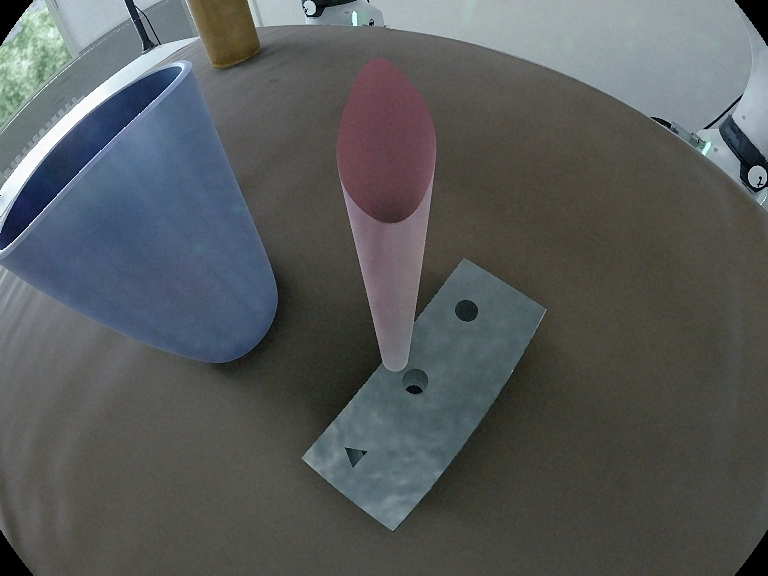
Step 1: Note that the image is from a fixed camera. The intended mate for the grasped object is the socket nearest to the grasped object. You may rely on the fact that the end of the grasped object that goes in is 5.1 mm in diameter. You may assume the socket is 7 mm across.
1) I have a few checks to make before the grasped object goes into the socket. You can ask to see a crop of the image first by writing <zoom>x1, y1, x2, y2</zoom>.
<zoom>310, 320, 440, 450</zoom>
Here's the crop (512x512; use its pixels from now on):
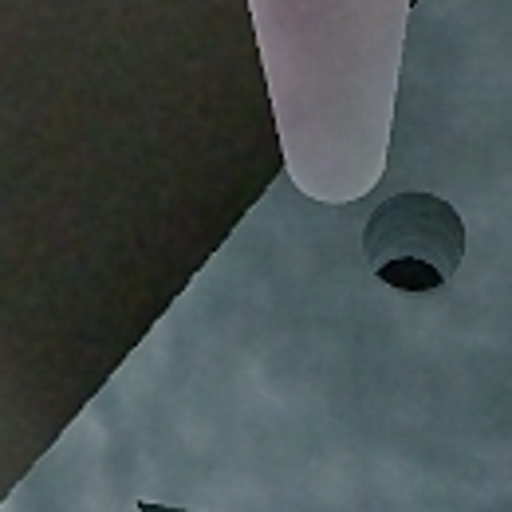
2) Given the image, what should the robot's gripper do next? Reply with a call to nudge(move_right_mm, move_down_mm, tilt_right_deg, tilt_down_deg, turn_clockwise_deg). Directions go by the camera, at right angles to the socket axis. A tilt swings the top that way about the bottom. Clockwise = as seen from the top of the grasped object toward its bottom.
nudge(4.5, -0.6, -2, -1, 0)
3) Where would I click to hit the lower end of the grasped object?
(335, 163)
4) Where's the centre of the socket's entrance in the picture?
(414, 240)
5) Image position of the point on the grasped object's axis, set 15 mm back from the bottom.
(332, 72)
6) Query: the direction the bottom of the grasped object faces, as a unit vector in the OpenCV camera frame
[0.04, 0.45, 0.89]
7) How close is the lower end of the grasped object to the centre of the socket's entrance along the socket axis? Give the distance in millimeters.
Can't tell exactly from nearly end-on: probably 15 to 26 mm. A look from the side would help.
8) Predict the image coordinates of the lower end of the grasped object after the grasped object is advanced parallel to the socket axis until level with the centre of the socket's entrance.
(349, 250)
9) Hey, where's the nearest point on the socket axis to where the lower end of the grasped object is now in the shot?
(425, 149)
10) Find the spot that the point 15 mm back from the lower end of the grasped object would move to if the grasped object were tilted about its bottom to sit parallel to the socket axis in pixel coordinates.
(320, 65)
